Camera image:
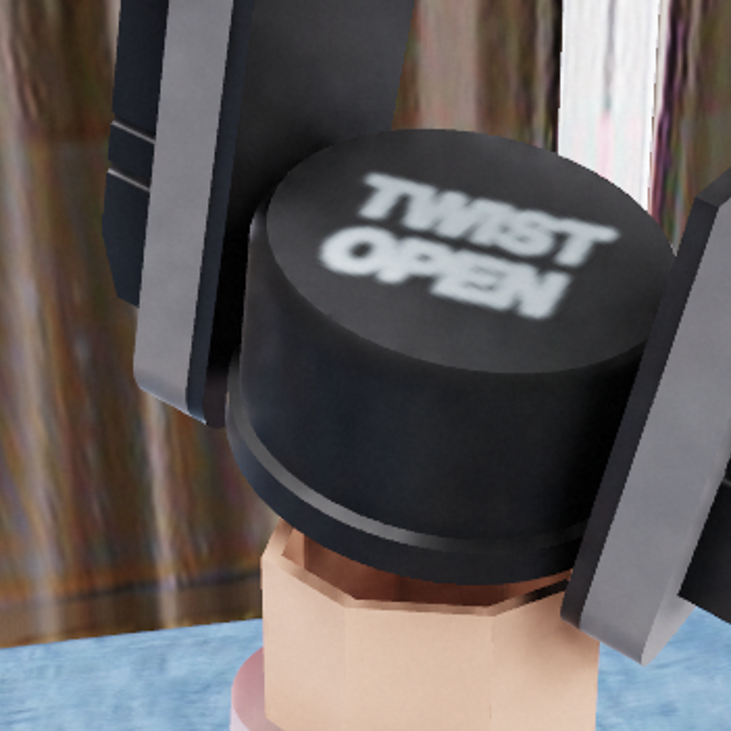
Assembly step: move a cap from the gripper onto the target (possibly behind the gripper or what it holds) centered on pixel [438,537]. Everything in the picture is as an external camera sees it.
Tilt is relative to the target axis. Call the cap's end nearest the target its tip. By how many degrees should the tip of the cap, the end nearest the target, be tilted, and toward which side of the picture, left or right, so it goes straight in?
8° to the right

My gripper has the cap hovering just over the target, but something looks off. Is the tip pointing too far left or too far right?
Too far left.

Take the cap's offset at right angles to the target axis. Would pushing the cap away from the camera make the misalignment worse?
Yes

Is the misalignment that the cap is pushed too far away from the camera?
Yes

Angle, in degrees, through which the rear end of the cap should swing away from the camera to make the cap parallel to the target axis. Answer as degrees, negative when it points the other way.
+19

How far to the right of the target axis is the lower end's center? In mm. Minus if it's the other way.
0
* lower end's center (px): (442, 429)
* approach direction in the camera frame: [-0.01, 0.93, 0.38]
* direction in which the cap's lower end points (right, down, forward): [-0.15, 0.74, 0.65]
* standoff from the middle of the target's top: 9 mm
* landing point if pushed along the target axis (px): (441, 534)
